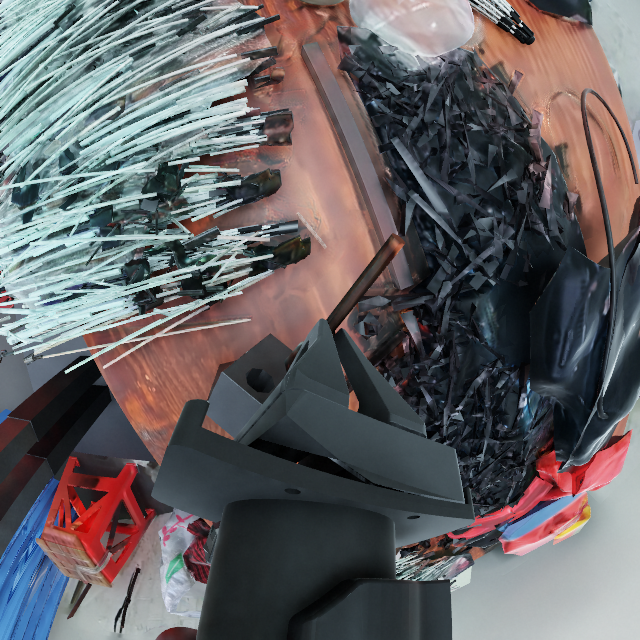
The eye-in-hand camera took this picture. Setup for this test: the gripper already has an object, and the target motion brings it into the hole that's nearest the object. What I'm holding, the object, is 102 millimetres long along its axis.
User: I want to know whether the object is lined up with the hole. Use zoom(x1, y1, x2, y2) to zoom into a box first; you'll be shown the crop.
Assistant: zoom(200, 310, 340, 450)
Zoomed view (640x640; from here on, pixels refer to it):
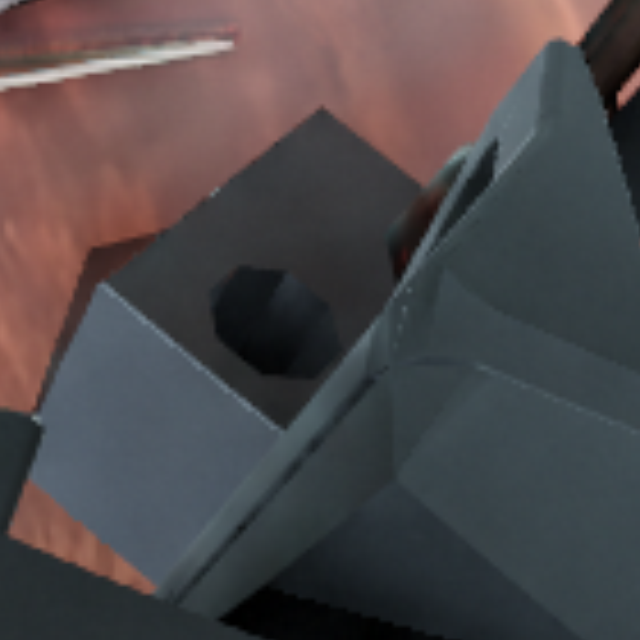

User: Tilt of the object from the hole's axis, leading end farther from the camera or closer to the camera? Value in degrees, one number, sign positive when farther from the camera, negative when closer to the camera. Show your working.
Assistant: Leading end at (432, 278)
50 mm back along its center line: (626, 32)
If it were straight, that would be at (626, 6)
The difference has a component of 19.7 px closer to the camera
At about 4.04 px/mm, that's 19.7 / 4.04 = 4.9 mm
Its back end leans asin(4.9 / 50) = 6° that way, so its leading end points farther from the camera
=> +6

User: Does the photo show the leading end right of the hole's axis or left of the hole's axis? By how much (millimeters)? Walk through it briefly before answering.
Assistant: Leading end at (432, 278), hole at (275, 321)
Gap along the axis ≈ 19.6 mm
Pushed straight in, it lands at (371, 362)
Its miss has a component of 102.4 px right
Scale that way ≈ 7.07 px/mm
Offset = 102.4 / 7.07 = 14.5 mm
=> 14.5 mm right
